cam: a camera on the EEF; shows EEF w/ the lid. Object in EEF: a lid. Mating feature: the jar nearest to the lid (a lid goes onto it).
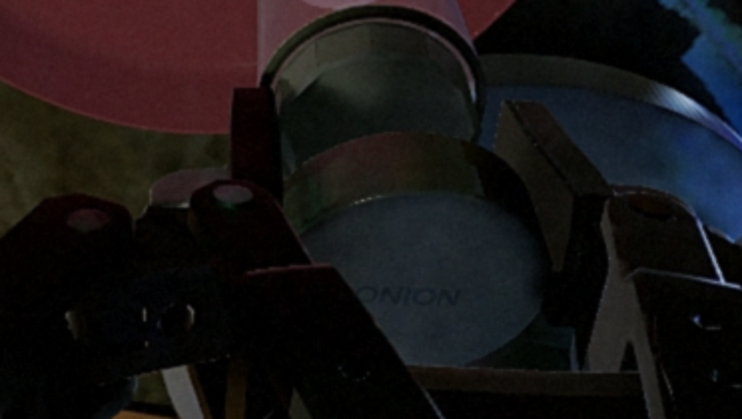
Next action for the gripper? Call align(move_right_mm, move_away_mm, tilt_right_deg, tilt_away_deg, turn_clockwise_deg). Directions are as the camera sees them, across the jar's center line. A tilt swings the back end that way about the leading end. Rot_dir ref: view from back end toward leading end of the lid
align(-0.4, -1.8, 0, -5, 0)
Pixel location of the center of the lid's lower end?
(394, 231)
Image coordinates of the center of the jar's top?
(375, 138)
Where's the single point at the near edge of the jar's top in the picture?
(360, 51)
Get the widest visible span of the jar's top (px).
208
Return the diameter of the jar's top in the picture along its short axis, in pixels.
164
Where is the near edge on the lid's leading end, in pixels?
(376, 132)
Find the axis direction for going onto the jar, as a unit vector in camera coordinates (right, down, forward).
[0.04, -0.56, 0.83]
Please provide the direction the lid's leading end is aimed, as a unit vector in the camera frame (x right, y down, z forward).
[0.01, -0.63, 0.78]
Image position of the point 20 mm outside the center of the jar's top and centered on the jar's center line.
(388, 211)
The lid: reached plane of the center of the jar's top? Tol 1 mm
no
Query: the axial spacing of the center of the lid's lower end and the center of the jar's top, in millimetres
23.1
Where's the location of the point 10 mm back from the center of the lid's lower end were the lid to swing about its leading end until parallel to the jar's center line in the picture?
(402, 276)
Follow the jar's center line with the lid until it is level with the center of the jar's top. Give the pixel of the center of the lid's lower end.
(378, 145)
